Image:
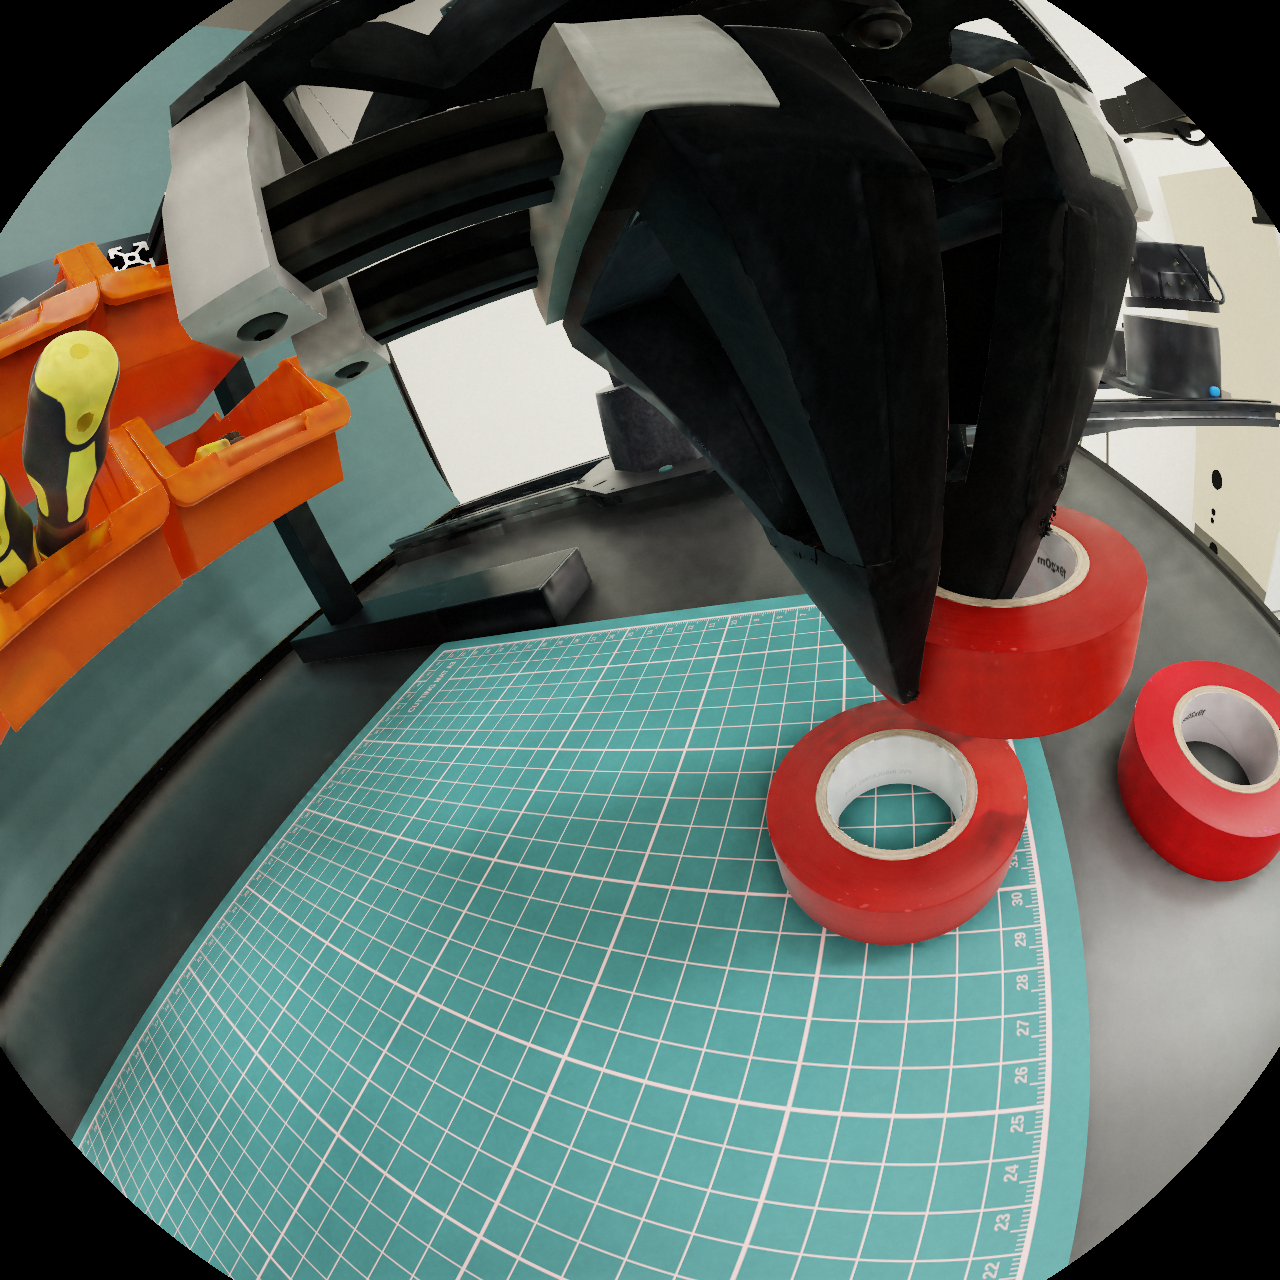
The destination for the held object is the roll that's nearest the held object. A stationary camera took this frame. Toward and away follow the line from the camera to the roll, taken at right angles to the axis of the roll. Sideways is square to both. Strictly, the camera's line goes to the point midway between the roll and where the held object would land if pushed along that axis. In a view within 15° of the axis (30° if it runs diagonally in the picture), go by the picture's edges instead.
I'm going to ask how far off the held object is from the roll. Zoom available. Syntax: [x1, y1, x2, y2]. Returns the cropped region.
[620, 530, 1200, 1110]
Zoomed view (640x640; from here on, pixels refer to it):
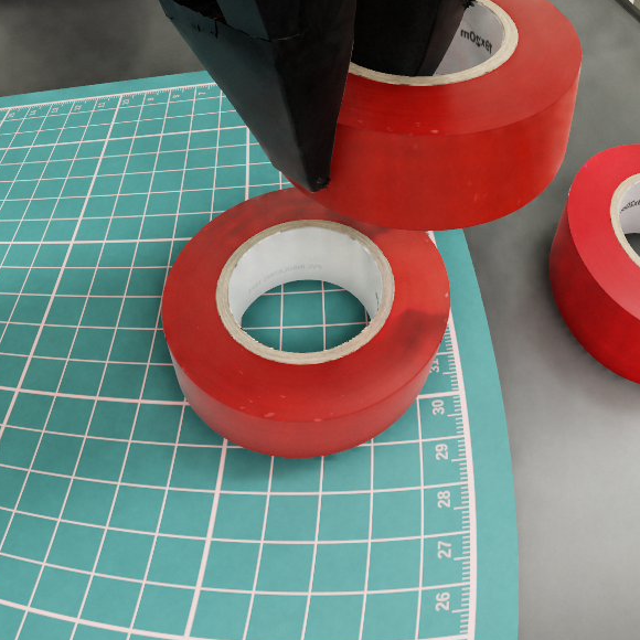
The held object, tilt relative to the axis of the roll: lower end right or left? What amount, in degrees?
1° right
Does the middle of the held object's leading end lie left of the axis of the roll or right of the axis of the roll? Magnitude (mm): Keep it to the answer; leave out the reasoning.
21 mm right
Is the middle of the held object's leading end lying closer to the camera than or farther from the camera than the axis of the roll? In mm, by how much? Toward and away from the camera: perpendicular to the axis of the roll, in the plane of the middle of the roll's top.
18 mm farther
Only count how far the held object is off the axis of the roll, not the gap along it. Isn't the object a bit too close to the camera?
No
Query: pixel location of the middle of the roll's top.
[306, 283]
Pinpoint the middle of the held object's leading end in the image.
[415, 118]
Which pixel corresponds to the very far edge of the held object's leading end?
[403, 41]
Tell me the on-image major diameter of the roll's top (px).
291
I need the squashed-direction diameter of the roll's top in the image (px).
234
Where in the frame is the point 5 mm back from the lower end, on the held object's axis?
[416, 96]
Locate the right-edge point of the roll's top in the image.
[453, 289]
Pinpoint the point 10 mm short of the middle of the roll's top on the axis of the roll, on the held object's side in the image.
[306, 249]
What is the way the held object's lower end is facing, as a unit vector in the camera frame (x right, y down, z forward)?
[0.35, 0.81, 0.47]
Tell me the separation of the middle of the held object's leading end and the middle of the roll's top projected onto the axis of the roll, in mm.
27
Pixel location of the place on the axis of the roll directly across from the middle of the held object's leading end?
[303, 181]
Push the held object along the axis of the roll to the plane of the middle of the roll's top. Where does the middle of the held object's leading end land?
[406, 222]
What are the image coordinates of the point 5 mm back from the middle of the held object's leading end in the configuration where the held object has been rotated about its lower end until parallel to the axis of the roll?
[416, 96]
